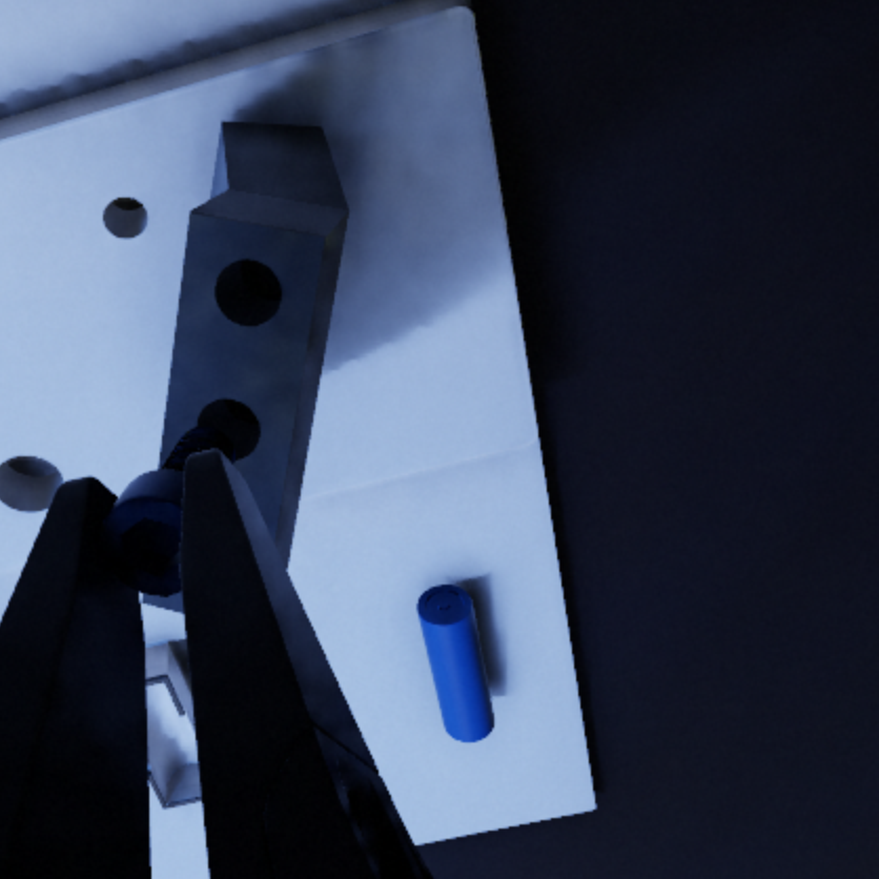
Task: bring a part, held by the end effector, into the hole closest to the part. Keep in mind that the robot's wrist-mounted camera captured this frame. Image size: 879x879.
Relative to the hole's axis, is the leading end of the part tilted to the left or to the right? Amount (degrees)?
3° left

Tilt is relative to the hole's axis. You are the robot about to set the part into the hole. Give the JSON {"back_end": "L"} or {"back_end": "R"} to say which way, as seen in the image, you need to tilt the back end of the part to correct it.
{"back_end": "L"}

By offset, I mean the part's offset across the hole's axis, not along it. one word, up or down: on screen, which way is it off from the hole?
up

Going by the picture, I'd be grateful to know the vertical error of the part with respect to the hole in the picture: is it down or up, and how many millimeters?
Up, 3.9 mm
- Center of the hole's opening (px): (228, 429)
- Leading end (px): (206, 452)
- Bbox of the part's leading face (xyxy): [177, 424, 235, 479]
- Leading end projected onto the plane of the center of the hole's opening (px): (239, 406)
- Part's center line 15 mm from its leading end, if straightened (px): (175, 496)
